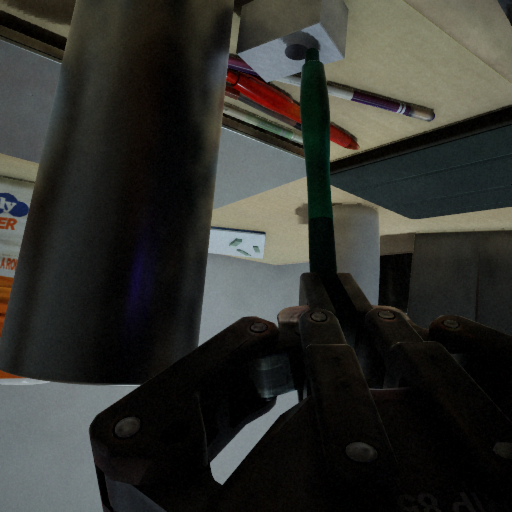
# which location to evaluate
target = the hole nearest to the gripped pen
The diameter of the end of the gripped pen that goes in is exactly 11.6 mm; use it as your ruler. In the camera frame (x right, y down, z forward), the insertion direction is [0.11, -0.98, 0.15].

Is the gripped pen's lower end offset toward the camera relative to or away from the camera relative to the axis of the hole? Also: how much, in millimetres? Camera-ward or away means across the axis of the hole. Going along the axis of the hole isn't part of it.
toward, 3.1 mm
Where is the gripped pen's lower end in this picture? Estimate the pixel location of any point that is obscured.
(311, 51)
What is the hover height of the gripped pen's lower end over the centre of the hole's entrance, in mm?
1.3 mm
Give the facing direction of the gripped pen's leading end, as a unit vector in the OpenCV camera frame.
[-0.01, -0.97, 0.24]
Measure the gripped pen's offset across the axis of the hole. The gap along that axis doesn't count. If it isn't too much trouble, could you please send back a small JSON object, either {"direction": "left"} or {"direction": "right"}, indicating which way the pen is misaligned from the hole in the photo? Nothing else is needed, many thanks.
{"direction": "right"}
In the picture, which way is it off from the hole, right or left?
right
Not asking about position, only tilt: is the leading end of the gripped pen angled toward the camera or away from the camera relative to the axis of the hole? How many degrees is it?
away, 5 deg
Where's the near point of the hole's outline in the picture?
(297, 44)
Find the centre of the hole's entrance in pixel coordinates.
(296, 52)
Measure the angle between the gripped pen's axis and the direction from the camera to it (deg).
50 deg
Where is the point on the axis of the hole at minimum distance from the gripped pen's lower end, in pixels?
(296, 54)
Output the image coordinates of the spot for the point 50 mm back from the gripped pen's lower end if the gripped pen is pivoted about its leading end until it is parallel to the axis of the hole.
(302, 146)
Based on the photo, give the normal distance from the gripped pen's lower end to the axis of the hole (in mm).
8.0 mm
